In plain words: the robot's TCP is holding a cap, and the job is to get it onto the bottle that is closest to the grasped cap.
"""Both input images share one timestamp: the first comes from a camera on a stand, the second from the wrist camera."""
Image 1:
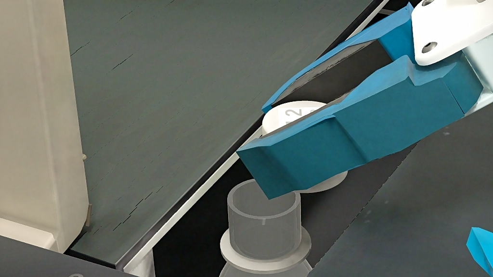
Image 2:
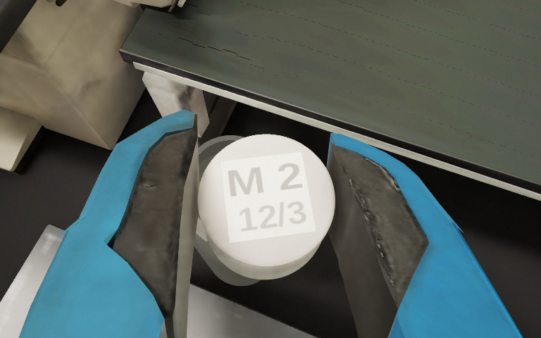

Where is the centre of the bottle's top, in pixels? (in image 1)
(263, 197)
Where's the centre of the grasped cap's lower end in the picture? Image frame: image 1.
(304, 168)
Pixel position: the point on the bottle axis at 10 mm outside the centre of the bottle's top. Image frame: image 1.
(263, 180)
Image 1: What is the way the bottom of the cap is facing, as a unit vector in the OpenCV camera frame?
[0.03, 0.85, 0.52]
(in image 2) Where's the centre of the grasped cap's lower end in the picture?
(264, 218)
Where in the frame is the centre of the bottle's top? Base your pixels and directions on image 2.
(230, 176)
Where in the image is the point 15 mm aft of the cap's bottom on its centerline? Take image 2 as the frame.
(265, 206)
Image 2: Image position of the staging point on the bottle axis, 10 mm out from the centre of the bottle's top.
(228, 167)
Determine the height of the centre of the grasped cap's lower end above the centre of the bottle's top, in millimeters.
9.1
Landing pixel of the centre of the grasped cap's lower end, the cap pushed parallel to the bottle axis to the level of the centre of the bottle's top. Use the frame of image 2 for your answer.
(264, 224)
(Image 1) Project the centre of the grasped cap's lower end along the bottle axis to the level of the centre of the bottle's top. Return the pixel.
(304, 184)
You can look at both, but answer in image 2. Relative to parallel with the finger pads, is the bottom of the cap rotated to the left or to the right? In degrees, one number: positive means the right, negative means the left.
+1
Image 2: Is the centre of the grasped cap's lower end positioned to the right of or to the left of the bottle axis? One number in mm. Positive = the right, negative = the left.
+11.5
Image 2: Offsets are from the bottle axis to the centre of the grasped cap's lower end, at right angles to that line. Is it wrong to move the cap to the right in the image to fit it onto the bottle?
Yes
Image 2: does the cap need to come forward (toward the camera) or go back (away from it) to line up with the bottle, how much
back, 19.3 mm
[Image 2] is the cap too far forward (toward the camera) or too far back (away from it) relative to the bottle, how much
too far forward, 19.3 mm
